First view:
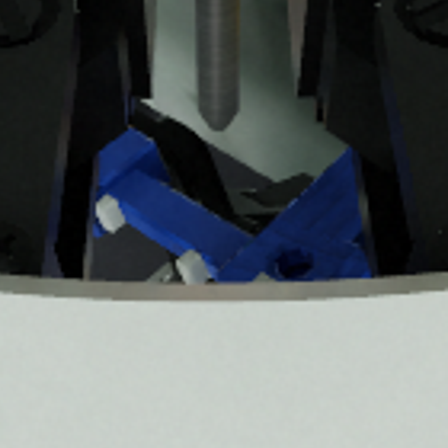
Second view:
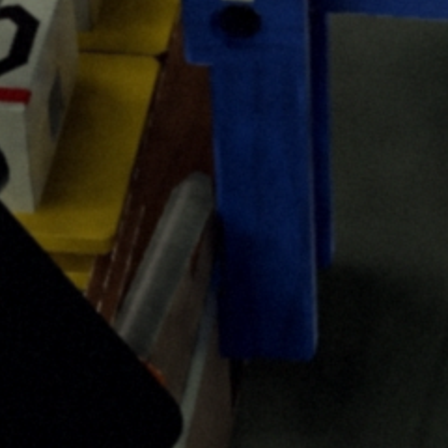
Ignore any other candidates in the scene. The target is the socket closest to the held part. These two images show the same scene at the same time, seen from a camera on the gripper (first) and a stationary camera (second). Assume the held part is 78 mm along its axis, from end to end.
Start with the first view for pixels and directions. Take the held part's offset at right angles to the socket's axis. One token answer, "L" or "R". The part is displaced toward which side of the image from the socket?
L

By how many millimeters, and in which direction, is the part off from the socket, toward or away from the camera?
1 mm toward the camera

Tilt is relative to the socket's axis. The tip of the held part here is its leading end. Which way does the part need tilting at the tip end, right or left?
Right

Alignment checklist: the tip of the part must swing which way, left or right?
right
